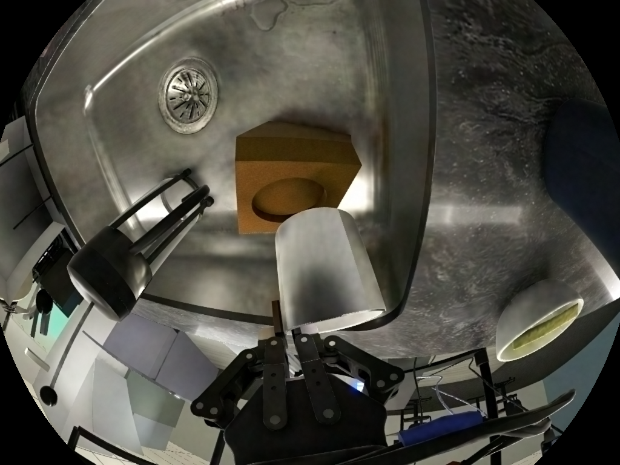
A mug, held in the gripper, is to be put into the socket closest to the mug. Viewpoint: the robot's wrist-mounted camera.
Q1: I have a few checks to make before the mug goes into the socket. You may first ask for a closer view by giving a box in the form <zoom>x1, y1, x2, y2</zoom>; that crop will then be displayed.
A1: <zoom>220, 130, 440, 350</zoom>
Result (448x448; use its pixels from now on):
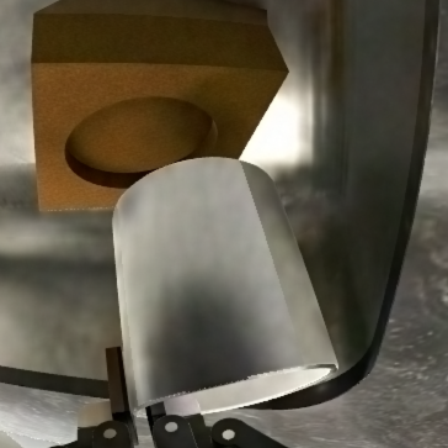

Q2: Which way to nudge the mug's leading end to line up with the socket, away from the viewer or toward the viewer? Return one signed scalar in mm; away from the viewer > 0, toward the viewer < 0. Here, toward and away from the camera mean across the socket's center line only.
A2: 1

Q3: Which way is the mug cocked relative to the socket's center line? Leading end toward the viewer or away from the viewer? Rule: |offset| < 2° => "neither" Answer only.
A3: away

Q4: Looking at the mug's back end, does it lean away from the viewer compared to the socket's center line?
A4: no
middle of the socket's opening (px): (141,148)
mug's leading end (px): (194,205)
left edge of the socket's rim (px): (67,164)
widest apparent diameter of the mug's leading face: 159 px
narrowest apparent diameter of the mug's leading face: 85 px
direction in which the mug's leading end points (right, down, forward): [-0.17, -0.83, 0.52]
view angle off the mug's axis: 58°
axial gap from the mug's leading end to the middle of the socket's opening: 38 mm
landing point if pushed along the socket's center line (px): (179,140)
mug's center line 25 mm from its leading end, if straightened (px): (205,255)
